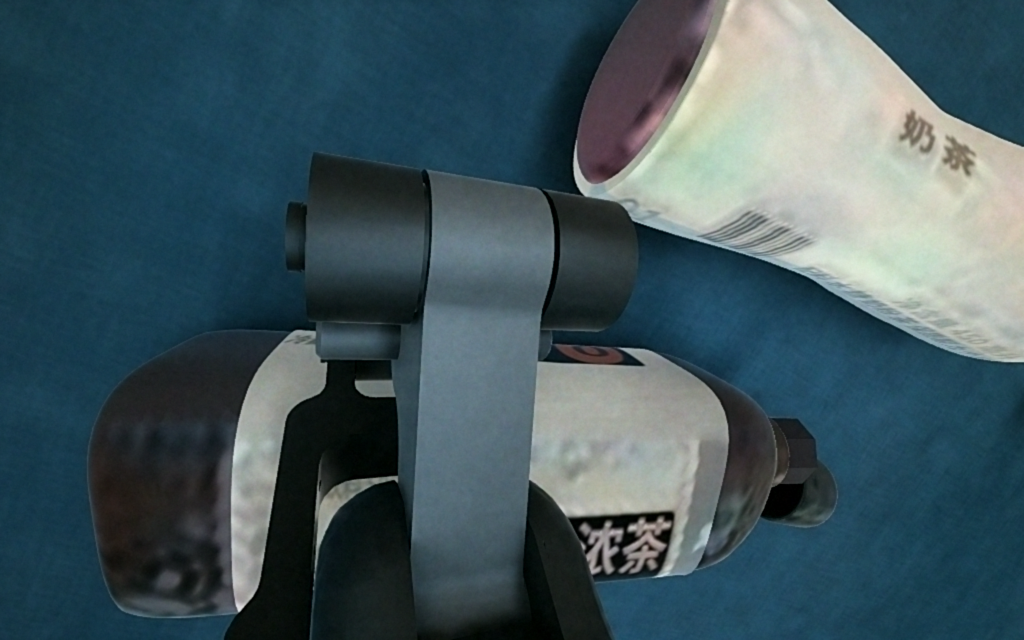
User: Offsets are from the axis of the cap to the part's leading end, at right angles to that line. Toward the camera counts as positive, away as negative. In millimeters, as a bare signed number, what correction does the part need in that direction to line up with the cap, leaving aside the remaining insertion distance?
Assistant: -8.5

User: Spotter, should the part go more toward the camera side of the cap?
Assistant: No

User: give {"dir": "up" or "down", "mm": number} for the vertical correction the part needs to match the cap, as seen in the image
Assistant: {"dir": "down", "mm": 12.7}

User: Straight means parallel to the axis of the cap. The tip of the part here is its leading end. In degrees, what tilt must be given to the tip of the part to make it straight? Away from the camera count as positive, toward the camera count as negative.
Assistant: +6°

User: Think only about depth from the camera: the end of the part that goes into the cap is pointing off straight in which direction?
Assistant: Toward the camera

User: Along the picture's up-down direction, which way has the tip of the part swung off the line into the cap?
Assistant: Upward

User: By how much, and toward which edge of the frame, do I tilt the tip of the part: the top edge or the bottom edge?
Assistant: 14° toward the bottom edge

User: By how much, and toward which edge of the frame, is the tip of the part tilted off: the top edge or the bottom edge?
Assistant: 14° toward the top edge
